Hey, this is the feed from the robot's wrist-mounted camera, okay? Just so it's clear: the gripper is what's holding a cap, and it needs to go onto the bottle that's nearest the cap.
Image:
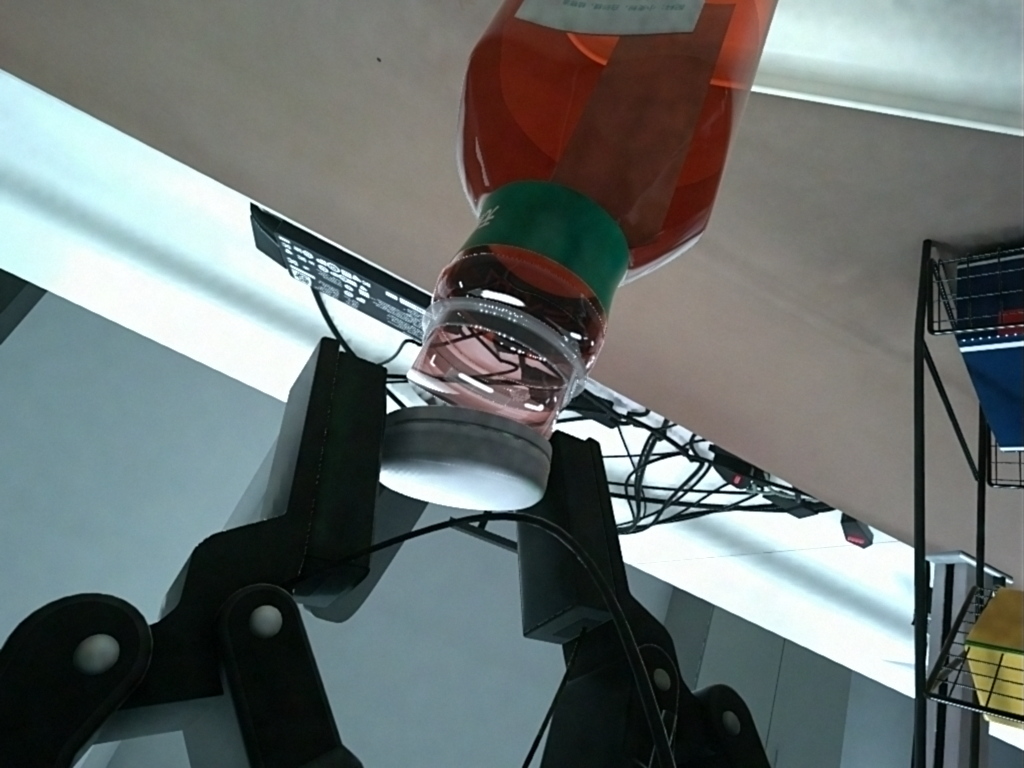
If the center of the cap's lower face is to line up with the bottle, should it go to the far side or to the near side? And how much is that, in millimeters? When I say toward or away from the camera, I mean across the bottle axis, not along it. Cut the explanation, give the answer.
near side, 6.5 mm
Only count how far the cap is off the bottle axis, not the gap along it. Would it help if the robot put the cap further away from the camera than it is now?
No
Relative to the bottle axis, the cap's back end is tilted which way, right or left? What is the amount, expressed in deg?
right, 14 degrees
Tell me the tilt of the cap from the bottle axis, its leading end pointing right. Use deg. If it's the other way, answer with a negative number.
-14
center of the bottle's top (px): [478, 407]
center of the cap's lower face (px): [465, 439]
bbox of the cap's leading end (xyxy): [379, 404, 551, 467]
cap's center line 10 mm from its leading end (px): [458, 481]
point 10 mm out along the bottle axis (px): [460, 446]
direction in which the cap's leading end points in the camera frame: [0.13, -0.90, 0.42]
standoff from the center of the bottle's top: 6.1 mm
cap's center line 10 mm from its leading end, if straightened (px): [448, 478]
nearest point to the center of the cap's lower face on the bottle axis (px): [467, 431]
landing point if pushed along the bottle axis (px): [476, 416]
